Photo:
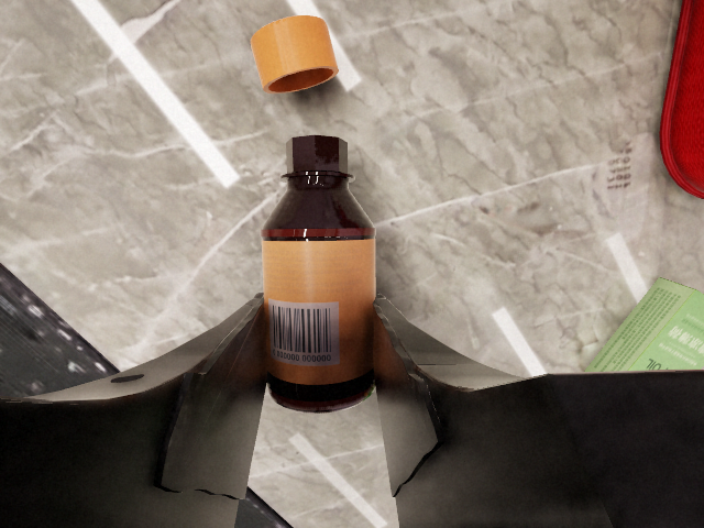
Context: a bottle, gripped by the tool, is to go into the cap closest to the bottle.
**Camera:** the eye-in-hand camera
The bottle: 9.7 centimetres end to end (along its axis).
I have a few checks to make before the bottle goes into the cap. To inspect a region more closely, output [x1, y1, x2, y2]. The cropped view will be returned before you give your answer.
[140, 10, 470, 340]
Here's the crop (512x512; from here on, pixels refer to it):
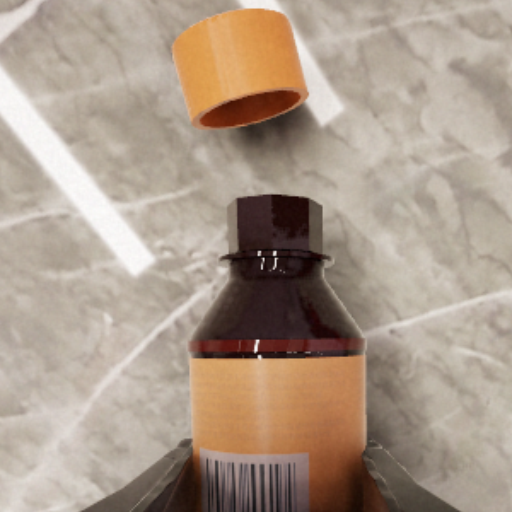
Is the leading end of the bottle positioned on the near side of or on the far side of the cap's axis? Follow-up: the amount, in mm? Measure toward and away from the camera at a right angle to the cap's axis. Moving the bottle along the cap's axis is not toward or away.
Near side, 2 mm
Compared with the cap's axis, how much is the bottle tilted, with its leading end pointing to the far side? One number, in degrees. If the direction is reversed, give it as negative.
10
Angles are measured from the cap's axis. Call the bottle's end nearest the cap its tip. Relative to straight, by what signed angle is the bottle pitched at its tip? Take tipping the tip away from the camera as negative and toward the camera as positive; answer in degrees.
-10°
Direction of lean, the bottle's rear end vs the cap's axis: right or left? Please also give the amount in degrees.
Left, 14°
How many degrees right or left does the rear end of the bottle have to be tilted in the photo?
14° right.
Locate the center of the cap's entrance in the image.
(250,110)
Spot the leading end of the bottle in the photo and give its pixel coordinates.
(274,205)
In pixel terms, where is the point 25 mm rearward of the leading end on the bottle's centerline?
(277,309)
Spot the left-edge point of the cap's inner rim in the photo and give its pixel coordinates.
(199,123)
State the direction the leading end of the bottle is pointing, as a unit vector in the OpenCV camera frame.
[-0.01, -0.99, -0.11]
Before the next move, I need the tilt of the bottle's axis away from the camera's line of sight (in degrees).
76°
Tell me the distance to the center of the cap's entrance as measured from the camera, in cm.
14.1 cm
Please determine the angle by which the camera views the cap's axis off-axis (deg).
77°
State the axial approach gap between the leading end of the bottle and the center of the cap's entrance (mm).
22 mm
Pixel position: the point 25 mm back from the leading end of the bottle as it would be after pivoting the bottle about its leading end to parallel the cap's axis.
(301,305)
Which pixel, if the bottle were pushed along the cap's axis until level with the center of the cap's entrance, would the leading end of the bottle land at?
(248,108)
